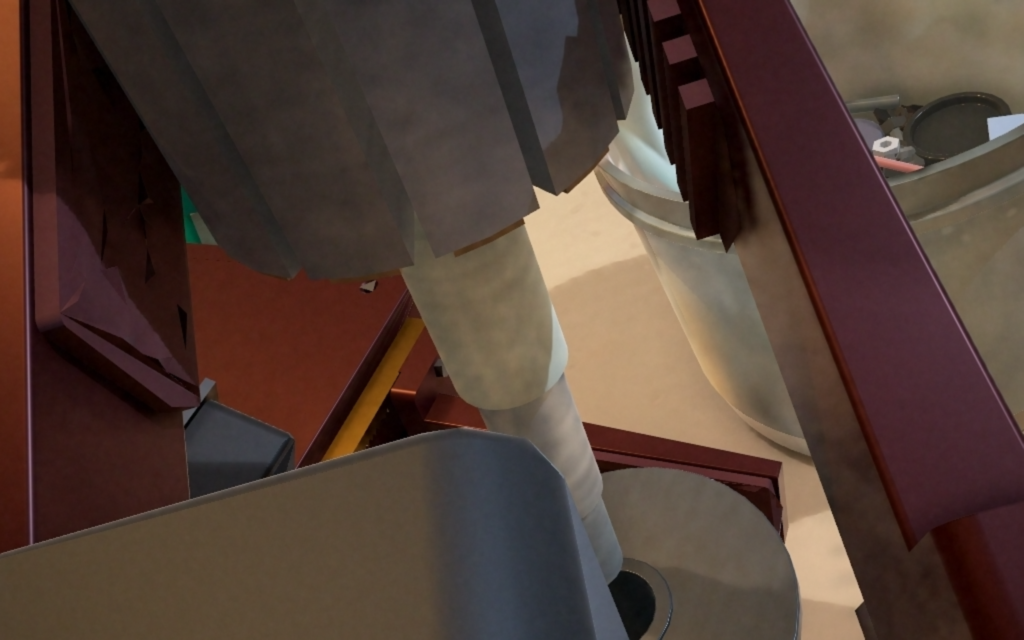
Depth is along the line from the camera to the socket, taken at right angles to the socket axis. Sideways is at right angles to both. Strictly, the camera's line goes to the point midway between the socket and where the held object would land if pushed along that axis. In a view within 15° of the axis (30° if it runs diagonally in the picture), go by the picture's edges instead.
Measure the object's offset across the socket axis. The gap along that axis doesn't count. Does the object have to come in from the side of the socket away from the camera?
Yes

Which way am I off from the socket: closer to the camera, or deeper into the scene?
Deeper into the scene.

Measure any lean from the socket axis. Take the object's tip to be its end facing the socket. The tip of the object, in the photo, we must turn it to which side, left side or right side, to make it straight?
right

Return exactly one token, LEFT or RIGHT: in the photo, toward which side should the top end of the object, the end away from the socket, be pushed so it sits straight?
LEFT

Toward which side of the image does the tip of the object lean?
Left

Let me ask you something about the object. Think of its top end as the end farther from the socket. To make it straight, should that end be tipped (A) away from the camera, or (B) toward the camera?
A
